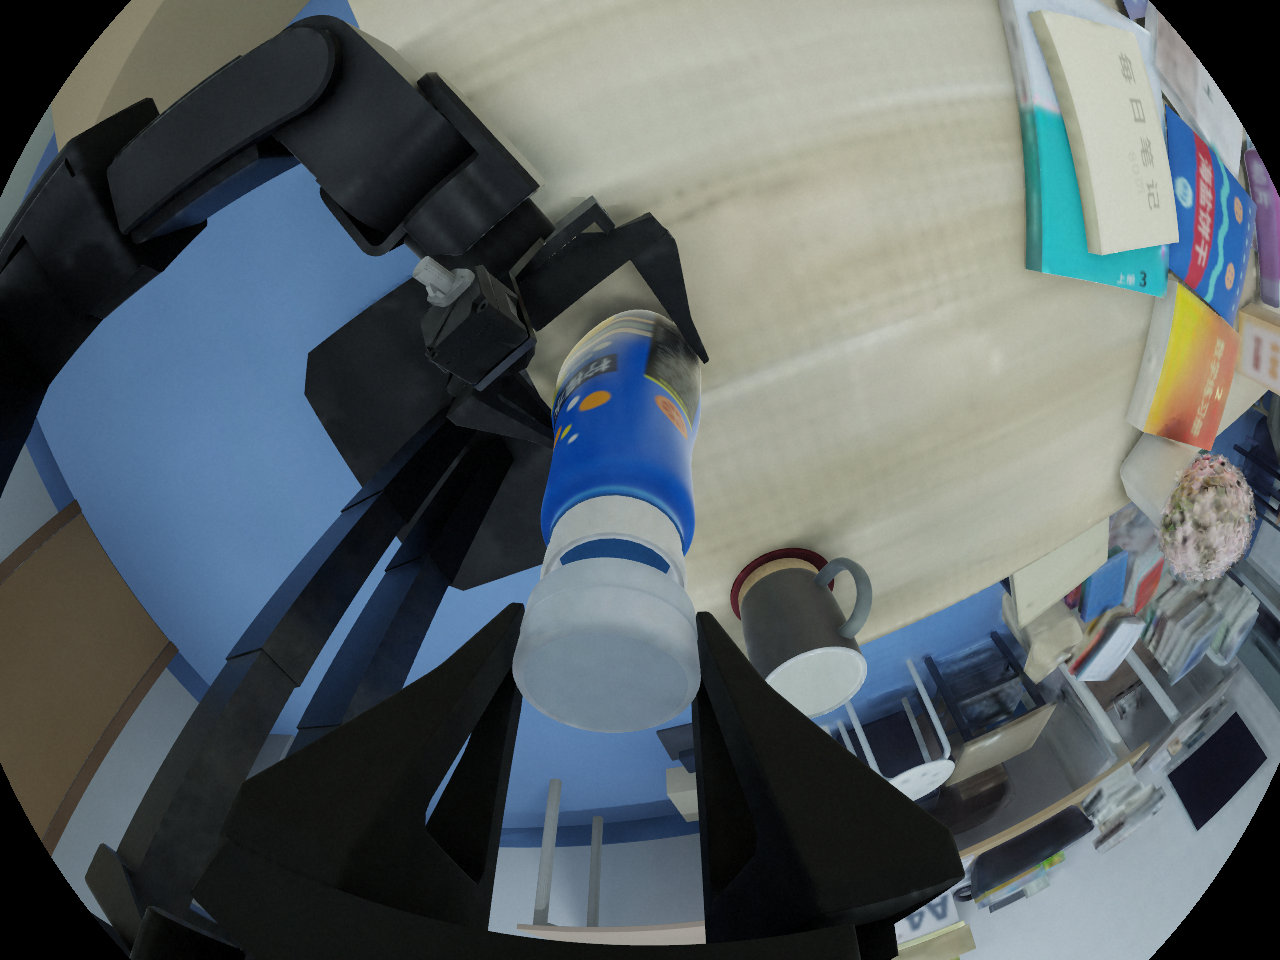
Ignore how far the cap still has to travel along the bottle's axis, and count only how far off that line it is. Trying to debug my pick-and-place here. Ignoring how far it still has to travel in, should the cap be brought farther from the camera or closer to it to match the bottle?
Closer
